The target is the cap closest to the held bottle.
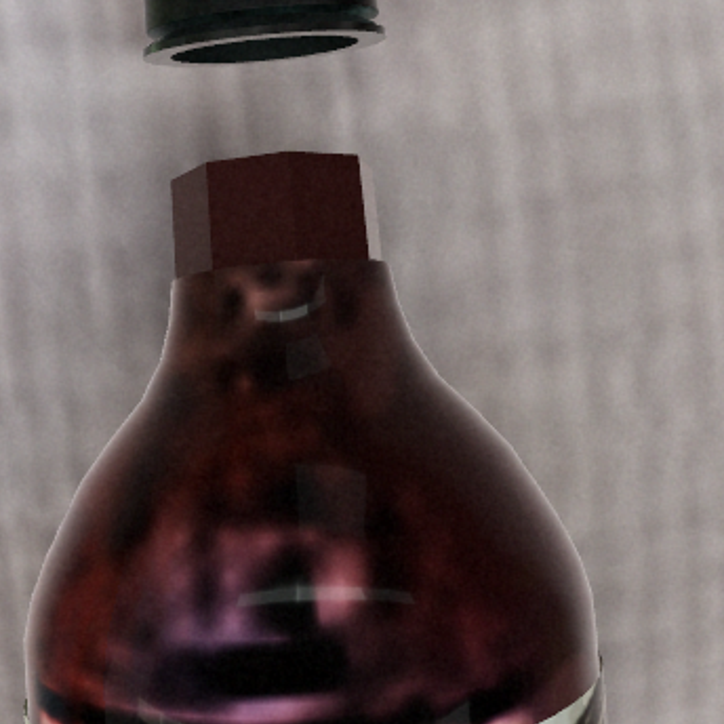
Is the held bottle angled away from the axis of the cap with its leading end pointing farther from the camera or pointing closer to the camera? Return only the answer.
Farther
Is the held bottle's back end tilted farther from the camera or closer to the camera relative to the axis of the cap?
Closer
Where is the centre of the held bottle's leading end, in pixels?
[272, 175]
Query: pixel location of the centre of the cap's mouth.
[265, 50]
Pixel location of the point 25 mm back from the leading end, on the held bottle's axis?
[290, 386]
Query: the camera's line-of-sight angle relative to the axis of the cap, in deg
83
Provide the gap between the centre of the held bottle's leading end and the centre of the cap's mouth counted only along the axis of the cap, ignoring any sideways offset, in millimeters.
15.2
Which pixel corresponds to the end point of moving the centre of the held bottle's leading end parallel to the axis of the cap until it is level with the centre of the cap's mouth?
[261, 49]
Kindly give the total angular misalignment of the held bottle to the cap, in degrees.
14
